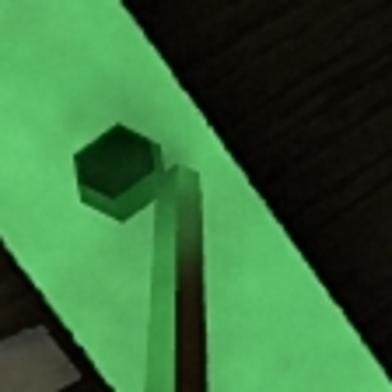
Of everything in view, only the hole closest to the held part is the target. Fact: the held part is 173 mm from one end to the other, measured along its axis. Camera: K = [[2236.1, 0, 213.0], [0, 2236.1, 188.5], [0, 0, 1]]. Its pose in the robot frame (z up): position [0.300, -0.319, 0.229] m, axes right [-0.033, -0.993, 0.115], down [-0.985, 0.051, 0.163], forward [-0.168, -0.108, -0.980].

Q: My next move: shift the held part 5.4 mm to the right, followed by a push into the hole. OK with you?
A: Not yet. That move goes the wrong way. Swing the held part's rear end 4° to the right, pivoting on its leading end. Move the held part 5.4 mm to the left. Then slide it straight in.
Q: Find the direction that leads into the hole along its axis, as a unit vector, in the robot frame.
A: [0.00, 0.00, -1.00]
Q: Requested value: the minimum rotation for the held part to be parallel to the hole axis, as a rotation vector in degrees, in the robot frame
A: [4, 1, 0]
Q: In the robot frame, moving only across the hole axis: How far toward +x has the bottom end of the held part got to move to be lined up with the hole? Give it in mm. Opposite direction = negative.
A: 1.4
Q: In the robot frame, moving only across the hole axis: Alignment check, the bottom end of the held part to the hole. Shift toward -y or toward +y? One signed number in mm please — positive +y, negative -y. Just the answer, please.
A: 5.4
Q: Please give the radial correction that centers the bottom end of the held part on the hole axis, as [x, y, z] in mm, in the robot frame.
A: [1.4, 5.4, 0.0]
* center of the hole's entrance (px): [120, 173]
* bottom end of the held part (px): [179, 185]
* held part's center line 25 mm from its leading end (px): [190, 240]
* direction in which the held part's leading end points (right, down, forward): [-0.05, -0.18, 0.98]
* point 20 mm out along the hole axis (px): [137, 210]
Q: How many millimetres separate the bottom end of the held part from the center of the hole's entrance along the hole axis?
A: Unclear when looking along the axis: probably 0 to 19 mm. A side view would help.
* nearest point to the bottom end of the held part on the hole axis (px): [120, 173]
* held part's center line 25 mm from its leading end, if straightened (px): [209, 234]
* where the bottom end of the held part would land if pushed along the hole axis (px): [178, 184]
